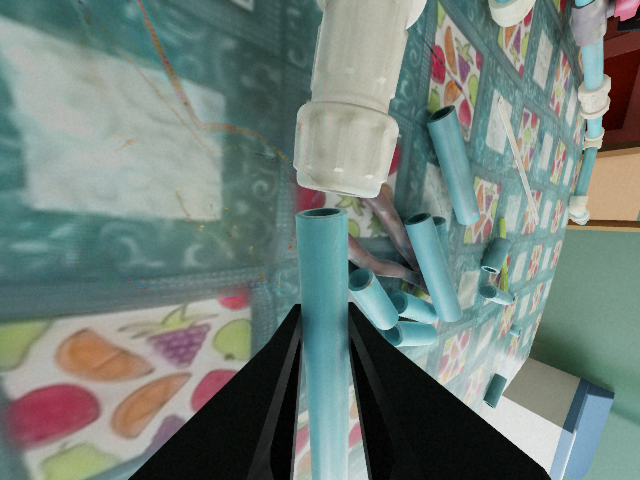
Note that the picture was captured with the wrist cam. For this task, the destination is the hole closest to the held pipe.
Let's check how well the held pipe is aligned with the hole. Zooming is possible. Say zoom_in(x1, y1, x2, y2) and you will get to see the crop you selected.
zoom_in(190, 150, 470, 430)
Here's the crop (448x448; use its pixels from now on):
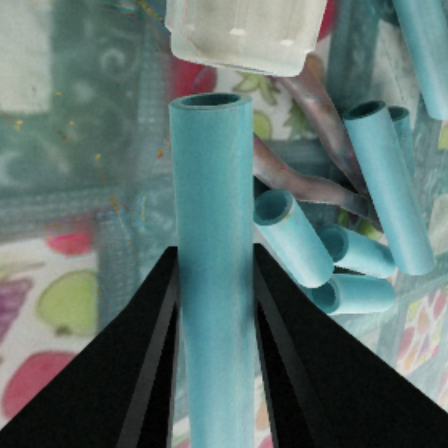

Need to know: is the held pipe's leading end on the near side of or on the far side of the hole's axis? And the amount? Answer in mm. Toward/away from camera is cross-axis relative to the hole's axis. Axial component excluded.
Can't tell exactly from this view: probably between 15.0 mm to the near side and 15.0 mm to the far side. A closer look or another angle would help.

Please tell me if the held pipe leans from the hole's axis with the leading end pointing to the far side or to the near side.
near side

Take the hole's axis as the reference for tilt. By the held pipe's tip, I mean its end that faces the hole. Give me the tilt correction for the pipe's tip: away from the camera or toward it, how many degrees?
Away from the camera, 7°
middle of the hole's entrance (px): [235, 67]
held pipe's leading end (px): [210, 97]
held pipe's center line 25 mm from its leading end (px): [213, 190]
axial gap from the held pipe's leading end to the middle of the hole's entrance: 8.6 mm
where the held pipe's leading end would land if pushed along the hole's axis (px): [216, 62]
